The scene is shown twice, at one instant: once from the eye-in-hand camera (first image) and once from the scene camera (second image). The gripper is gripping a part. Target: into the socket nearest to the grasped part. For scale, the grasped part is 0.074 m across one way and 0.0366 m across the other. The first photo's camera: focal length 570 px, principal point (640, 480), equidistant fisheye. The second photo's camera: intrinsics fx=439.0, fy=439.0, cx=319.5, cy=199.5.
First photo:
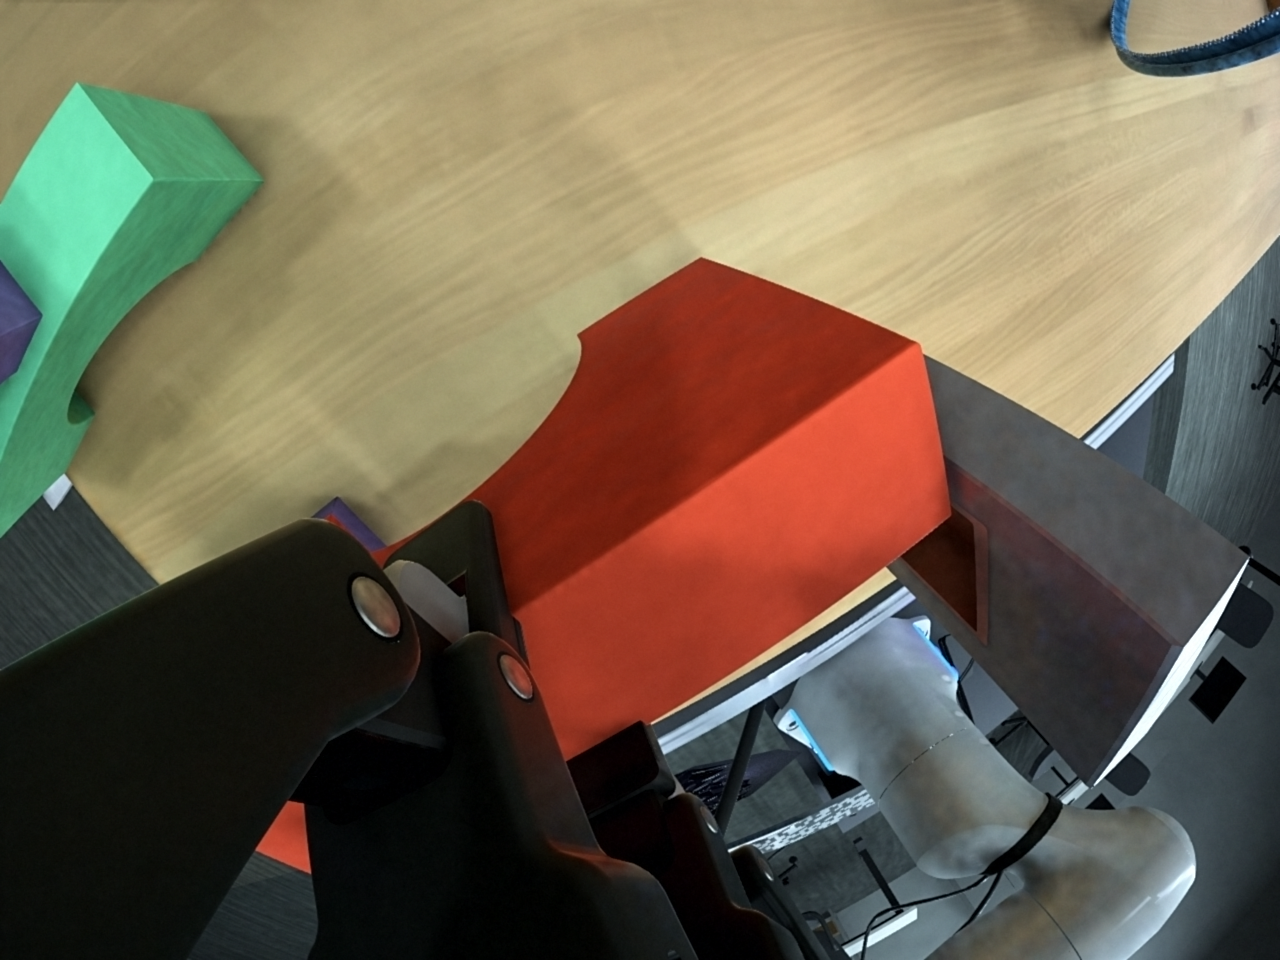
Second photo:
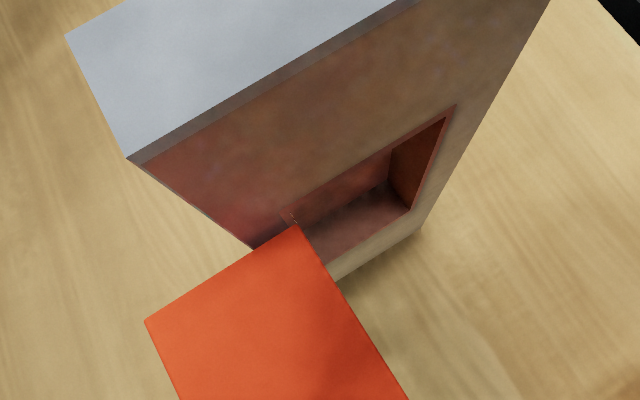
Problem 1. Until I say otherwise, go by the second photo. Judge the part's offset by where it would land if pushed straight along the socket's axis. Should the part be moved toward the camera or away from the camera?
toward the camera

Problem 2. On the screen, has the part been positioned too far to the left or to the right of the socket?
It has been positioned too far to the left.

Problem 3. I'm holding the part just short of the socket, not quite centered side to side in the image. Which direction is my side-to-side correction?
Rightward.
